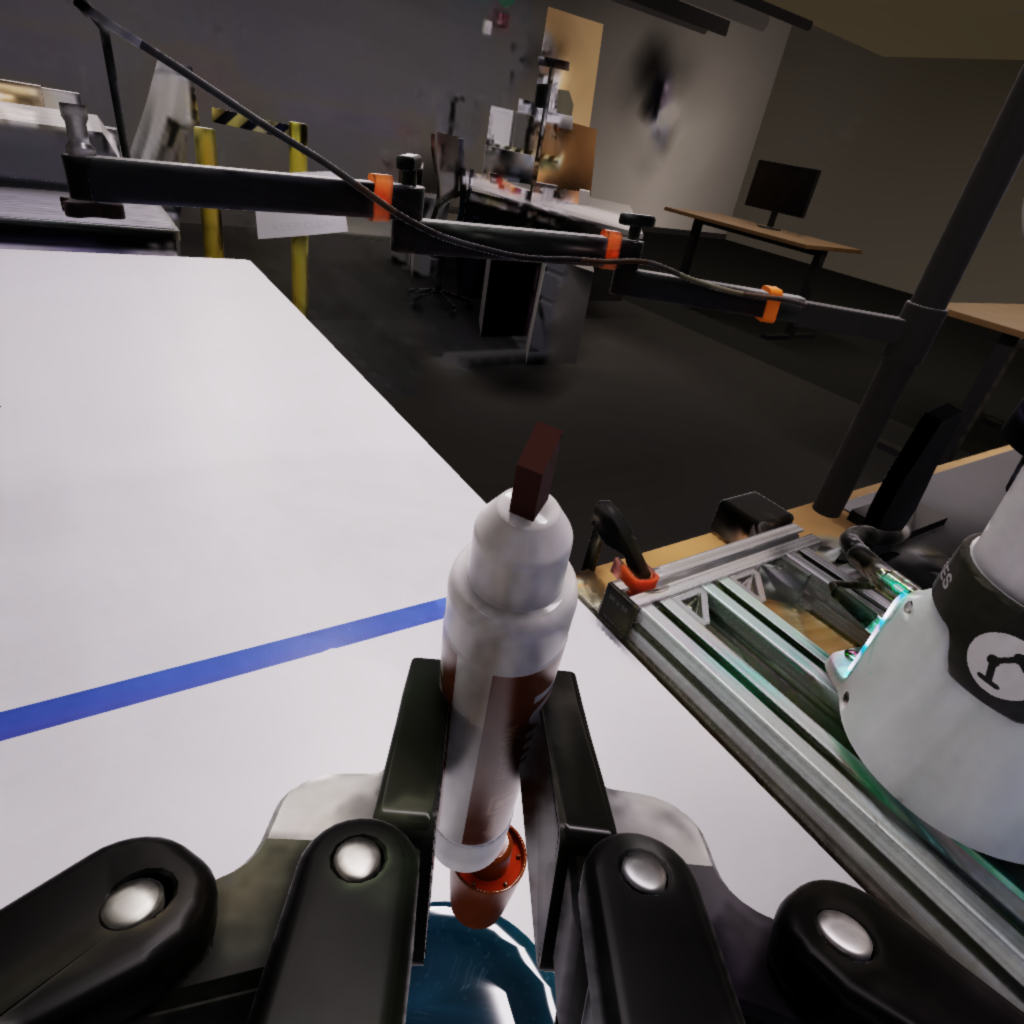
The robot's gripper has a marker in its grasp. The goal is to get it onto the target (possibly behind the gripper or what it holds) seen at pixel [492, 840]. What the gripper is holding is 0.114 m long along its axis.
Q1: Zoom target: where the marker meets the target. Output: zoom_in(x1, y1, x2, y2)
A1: zoom_in(360, 720, 570, 930)
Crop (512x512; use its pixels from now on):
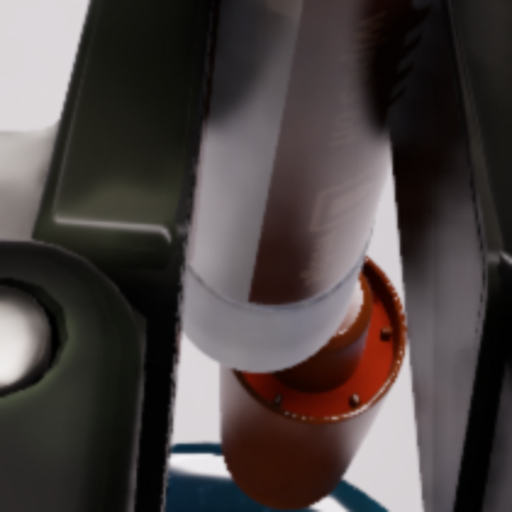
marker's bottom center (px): (260, 267)
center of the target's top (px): (322, 293)
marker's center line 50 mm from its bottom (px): (308, 17)
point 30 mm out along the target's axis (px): (370, 102)
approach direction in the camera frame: [-0.16, 0.84, 0.52]
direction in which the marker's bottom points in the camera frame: [-0.12, 0.71, 0.69]
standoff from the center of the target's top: 7 mm
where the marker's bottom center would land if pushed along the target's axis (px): (251, 311)
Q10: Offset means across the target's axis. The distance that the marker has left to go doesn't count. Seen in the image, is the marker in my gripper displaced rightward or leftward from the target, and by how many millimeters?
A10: Leftward, 6 mm
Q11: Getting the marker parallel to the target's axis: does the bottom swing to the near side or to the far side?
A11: near side
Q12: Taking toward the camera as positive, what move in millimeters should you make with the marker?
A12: -4 mm
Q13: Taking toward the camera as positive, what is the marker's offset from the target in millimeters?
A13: 4 mm
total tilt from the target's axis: 12 degrees
